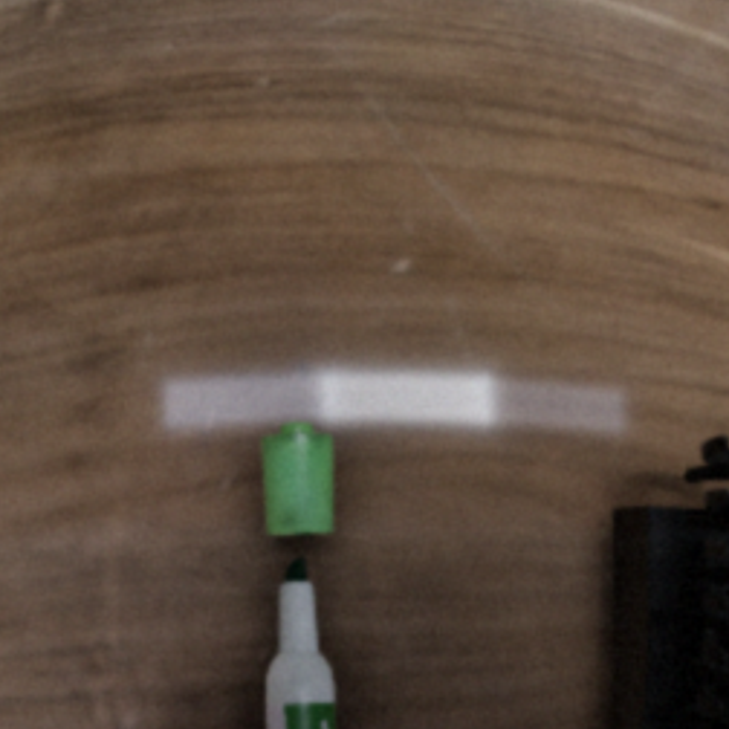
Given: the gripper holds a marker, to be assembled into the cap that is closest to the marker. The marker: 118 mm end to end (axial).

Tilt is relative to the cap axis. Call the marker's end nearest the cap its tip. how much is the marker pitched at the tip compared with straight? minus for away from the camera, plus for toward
-14°
